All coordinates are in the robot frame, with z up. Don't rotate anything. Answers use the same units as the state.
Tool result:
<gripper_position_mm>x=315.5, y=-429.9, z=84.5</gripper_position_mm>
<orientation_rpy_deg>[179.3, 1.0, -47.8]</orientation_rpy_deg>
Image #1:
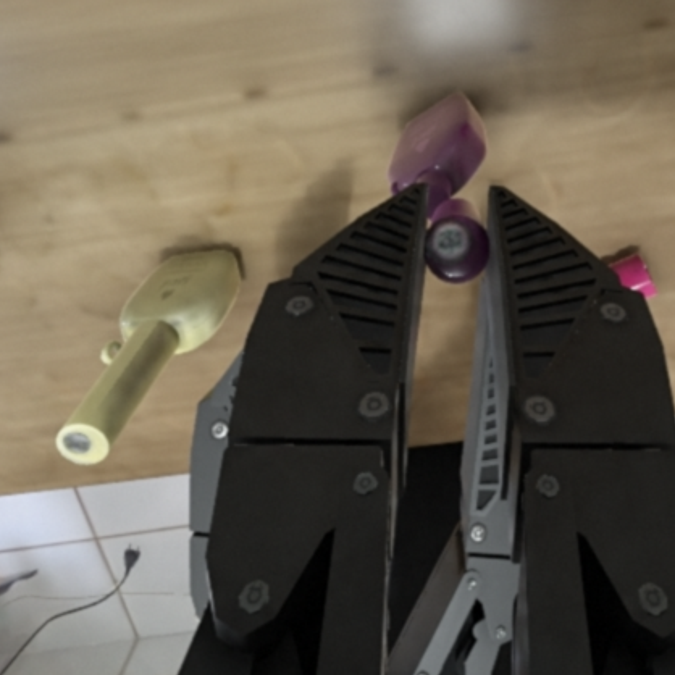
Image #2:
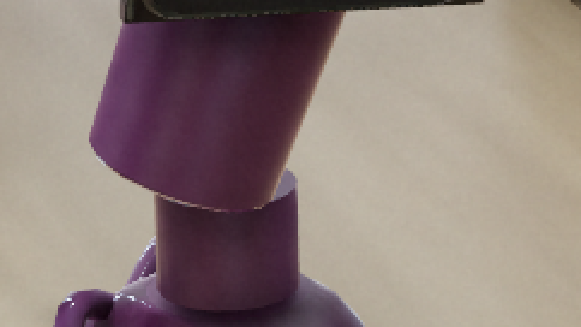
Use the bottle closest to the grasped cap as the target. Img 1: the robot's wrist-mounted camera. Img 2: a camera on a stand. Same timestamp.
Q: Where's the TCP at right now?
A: x=315.5, y=-429.9, z=84.5
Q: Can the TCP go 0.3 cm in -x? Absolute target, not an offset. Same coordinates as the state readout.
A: x=312.5, y=-429.9, z=84.5
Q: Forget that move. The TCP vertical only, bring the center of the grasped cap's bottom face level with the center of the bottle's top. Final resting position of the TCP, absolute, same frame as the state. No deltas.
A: x=315.5, y=-429.9, z=80.4
